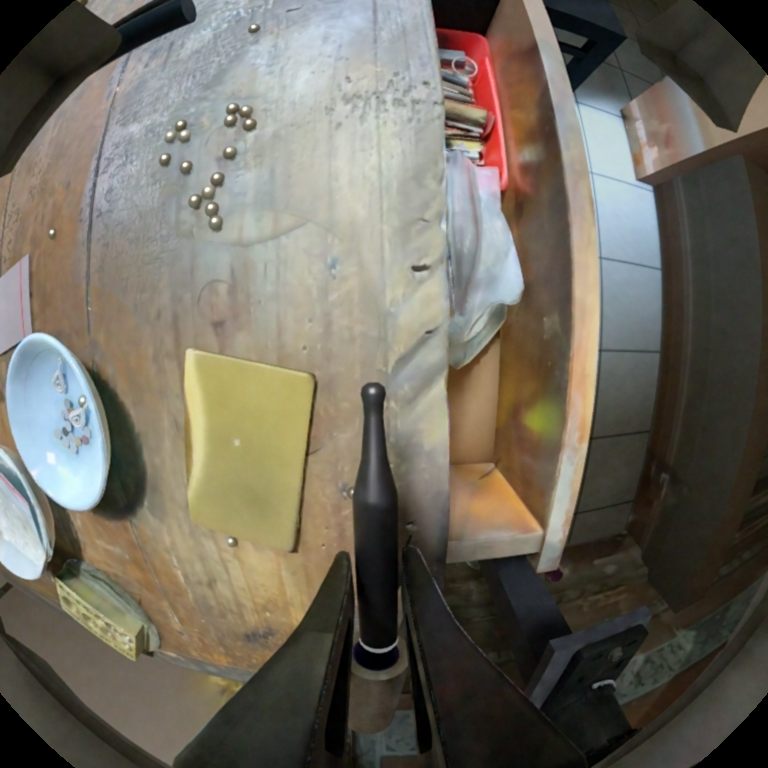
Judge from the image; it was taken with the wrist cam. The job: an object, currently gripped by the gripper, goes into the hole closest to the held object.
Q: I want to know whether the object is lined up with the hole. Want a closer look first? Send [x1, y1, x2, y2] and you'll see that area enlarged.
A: [270, 520, 490, 740]
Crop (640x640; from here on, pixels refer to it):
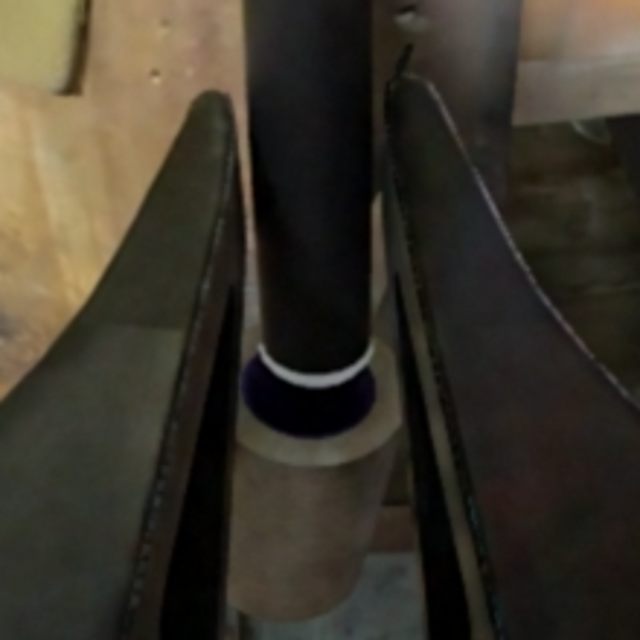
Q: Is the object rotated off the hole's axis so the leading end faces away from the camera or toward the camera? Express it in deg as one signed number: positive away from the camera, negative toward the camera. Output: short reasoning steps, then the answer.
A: If it were straight, the object would be seen about 35° from end-on
It's seen about 43° from end-on
Its back end leans 43 - 35 = 8° away from the camera, so its leading end points toward the camera
Answer: -8
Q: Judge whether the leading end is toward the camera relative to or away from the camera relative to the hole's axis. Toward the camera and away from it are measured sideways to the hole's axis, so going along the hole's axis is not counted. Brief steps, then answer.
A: Leading end at (317, 357), hole at (308, 386)
Gap along the axis ≈ 11.5 mm
Pushed straight in, it lands at (310, 405)
Its miss has a component of 18.1 px toward the camera
Scale that way ≈ 6.0 px/mm
Offset = 18.1 / 6.0 = 3.0 mm
Answer: toward
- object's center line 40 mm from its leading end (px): (309, 90)
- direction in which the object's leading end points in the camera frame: [0.01, 1.00, 0.06]
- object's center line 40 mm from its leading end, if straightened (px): (348, 124)
